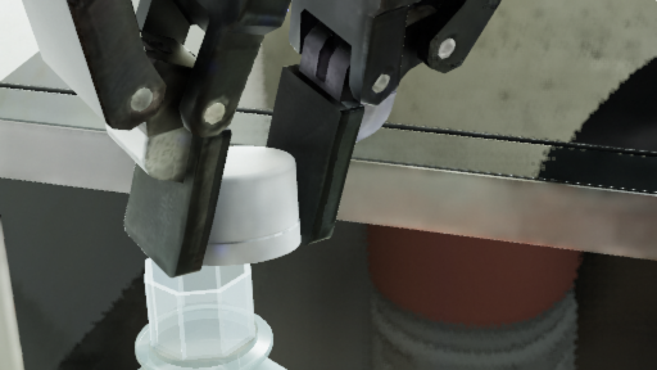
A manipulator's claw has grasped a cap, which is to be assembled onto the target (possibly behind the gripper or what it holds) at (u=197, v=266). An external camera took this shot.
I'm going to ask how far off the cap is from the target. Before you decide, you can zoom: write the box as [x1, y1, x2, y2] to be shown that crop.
[70, 70, 370, 370]
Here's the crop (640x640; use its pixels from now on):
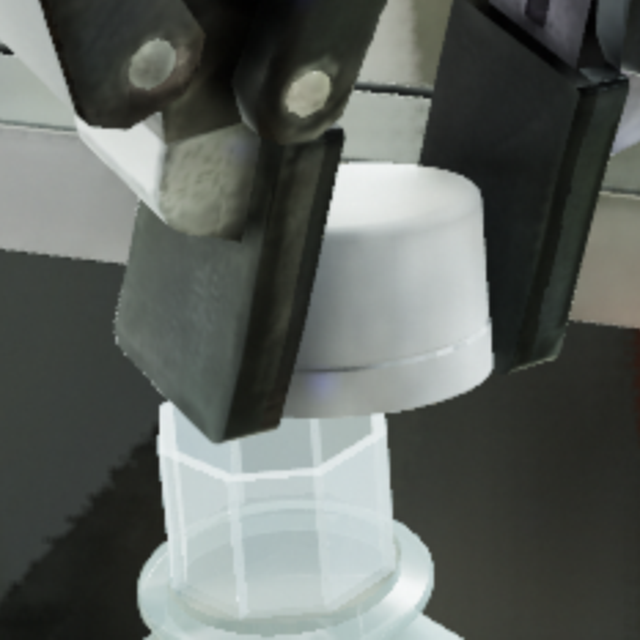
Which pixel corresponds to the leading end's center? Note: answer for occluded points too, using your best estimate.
[347, 375]
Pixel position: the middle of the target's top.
[272, 419]
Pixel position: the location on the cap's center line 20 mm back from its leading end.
[335, 194]
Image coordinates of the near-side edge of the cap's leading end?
[352, 418]
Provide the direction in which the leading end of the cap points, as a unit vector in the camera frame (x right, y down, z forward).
[0.05, 0.97, 0.25]
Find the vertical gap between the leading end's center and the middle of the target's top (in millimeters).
4.3 mm
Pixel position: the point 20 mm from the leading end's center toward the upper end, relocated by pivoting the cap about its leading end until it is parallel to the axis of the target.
[335, 208]
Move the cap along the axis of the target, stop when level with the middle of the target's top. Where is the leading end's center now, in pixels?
[349, 410]
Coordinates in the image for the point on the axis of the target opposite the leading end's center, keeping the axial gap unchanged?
[269, 384]
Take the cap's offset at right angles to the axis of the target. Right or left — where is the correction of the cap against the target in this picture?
Left
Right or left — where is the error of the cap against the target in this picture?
Right
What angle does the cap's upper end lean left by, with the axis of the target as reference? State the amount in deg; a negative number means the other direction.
0
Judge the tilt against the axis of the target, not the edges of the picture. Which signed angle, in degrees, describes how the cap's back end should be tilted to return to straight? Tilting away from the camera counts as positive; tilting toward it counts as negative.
-13°
